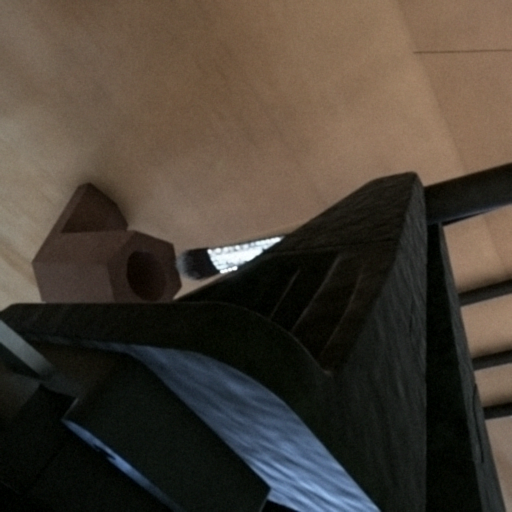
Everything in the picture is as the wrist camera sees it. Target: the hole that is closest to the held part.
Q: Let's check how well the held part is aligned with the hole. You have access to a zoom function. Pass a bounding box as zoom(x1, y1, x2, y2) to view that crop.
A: zoom(70, 190, 280, 400)
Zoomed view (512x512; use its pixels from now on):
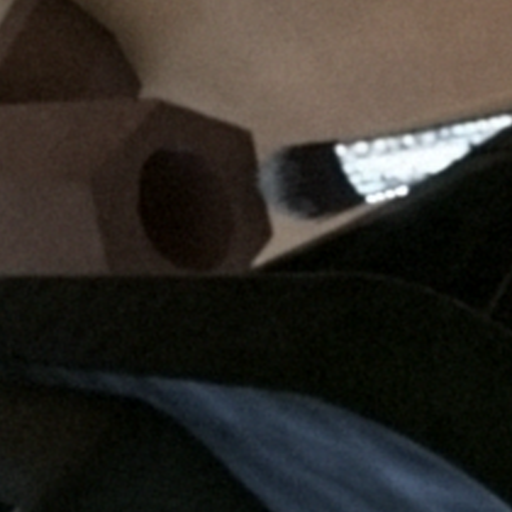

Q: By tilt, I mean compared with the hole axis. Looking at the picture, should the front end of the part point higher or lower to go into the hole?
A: higher

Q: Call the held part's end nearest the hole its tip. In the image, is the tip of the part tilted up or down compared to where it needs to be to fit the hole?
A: down

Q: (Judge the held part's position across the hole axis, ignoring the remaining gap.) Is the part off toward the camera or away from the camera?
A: away from the camera

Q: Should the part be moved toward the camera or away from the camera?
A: toward the camera

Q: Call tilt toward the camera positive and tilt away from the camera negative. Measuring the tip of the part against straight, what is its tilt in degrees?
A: +4.7°

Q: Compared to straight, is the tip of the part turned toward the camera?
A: Yes

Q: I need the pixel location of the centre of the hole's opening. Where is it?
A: (187, 211)

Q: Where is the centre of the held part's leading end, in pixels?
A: (266, 195)

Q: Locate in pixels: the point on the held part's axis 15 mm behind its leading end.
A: (359, 171)

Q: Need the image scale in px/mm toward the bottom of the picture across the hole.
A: 8.7

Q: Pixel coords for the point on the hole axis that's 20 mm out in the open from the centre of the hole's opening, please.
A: (299, 217)

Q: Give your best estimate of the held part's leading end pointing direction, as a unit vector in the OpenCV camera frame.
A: [-0.78, 0.20, 0.60]

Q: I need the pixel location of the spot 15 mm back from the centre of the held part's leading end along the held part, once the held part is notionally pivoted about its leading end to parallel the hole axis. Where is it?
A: (352, 199)

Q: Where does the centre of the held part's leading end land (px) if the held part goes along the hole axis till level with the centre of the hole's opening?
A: (246, 194)

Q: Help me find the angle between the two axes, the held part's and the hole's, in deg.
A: 13.0
